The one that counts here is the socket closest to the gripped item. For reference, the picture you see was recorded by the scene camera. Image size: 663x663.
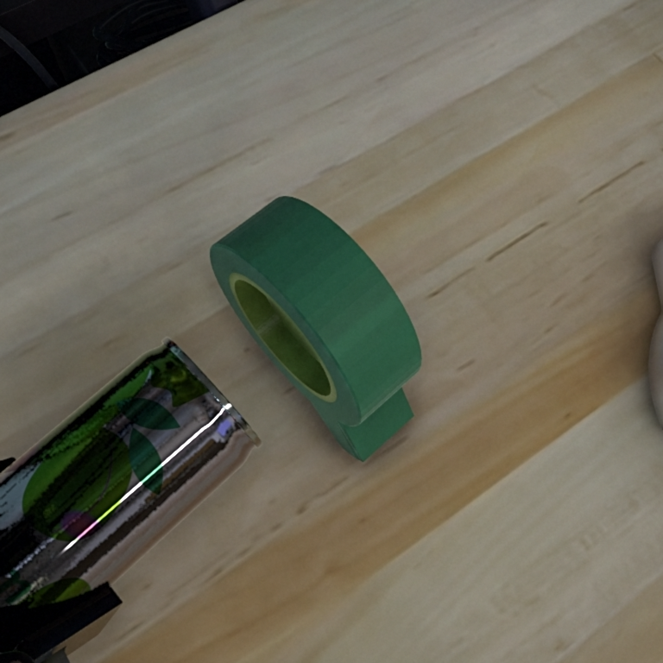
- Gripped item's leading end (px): [215, 390]
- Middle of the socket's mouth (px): [281, 339]
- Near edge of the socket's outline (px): [295, 327]
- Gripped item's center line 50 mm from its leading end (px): [104, 487]
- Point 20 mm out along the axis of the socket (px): [239, 372]
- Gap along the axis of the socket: 30.8 mm
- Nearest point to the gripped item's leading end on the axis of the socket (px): [216, 391]
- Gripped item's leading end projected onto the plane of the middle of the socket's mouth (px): [280, 337]

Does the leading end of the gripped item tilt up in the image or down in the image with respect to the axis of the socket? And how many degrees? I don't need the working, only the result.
Up, 2°

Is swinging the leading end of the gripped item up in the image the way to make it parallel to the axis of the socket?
No

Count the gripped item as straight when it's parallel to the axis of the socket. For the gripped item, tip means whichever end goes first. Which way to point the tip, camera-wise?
Away from the camera.

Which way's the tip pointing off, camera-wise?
Toward the camera.
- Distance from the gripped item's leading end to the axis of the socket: 0.7 mm
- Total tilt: 5°
